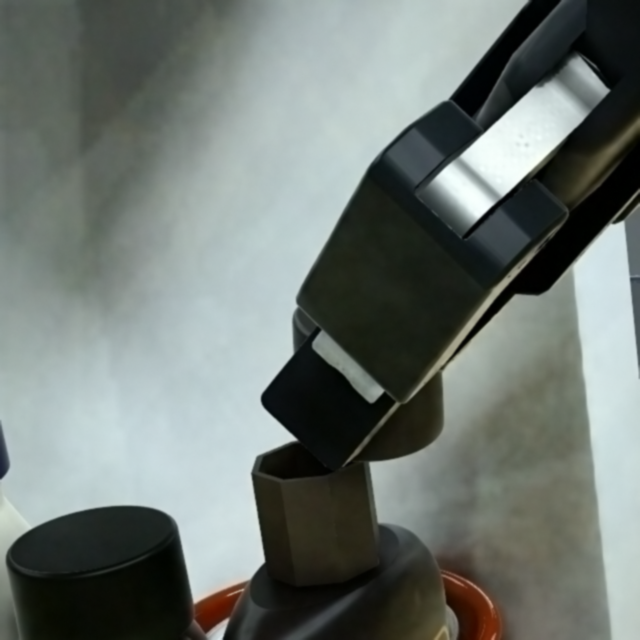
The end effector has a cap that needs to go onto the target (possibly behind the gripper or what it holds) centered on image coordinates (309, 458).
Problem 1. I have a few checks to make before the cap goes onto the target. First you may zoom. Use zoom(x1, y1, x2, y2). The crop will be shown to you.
zoom(180, 220, 540, 580)
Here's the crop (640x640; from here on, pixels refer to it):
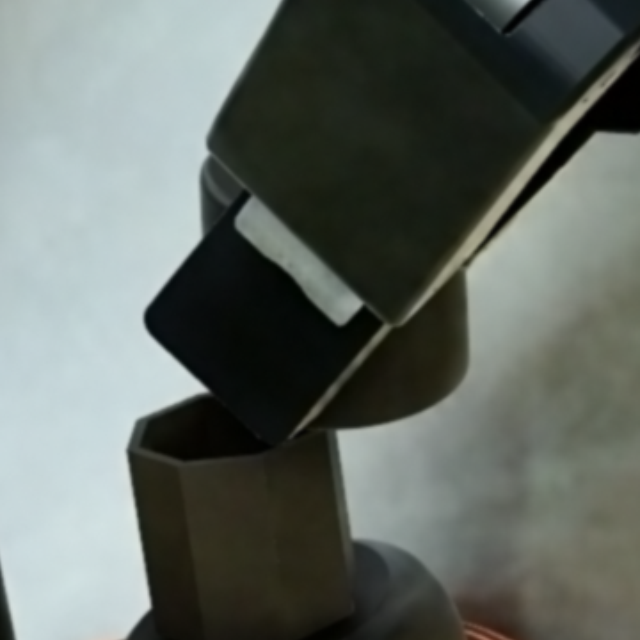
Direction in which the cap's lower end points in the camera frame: [0.07, 0.90, 0.43]
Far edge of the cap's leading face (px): (329, 306)
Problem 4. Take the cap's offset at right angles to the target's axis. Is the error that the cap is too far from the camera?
No
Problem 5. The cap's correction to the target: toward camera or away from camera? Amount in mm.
Away from camera, 3.9 mm.
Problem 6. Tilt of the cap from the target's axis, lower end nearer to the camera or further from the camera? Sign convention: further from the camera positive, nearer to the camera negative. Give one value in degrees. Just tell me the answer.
9.0
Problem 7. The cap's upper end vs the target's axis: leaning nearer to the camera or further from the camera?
Nearer
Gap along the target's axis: 6.4 mm
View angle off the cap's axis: 61.6°
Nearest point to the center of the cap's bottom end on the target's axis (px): (222, 373)
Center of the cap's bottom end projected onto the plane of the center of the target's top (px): (346, 418)
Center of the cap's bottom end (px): (339, 366)
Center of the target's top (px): (230, 424)
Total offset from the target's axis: 14.1 mm
